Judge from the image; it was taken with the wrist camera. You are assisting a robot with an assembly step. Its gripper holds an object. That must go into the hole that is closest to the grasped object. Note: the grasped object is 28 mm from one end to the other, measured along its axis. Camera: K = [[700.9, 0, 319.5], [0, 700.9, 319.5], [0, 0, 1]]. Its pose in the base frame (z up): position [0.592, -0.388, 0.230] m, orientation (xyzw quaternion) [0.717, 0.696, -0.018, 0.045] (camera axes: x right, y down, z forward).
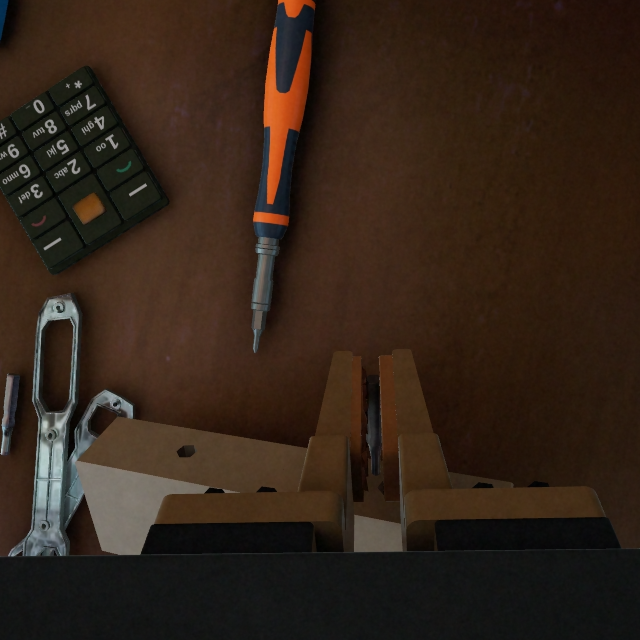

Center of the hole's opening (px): (389, 487)
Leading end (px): (376, 473)
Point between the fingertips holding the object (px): (373, 376)
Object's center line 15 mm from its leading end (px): (374, 424)
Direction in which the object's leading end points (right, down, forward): [0.06, 0.88, 0.48]
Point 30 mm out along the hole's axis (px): (386, 387)
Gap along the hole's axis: 2.8 mm
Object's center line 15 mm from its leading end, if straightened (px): (374, 425)
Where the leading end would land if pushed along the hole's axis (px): (376, 482)

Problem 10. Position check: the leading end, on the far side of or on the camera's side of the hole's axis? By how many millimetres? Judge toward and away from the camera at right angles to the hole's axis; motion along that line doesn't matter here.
1.9 mm to the far side

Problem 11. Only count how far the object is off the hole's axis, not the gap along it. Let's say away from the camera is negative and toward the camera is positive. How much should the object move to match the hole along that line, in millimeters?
+1.9 mm

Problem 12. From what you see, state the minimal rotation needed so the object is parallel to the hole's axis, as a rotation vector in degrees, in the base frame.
[0, 1, 0]

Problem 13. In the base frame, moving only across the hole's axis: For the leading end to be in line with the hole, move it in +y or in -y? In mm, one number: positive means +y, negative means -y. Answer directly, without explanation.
+3.1

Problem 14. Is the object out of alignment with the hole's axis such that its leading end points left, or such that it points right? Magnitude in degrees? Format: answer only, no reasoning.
0°

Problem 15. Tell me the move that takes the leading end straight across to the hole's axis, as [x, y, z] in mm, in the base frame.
[0.9, 3.1, 1.7]

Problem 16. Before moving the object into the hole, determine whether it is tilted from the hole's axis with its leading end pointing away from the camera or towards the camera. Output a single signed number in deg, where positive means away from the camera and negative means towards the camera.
-1

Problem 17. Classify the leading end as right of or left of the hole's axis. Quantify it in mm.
3.1 mm left

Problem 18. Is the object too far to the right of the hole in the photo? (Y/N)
N
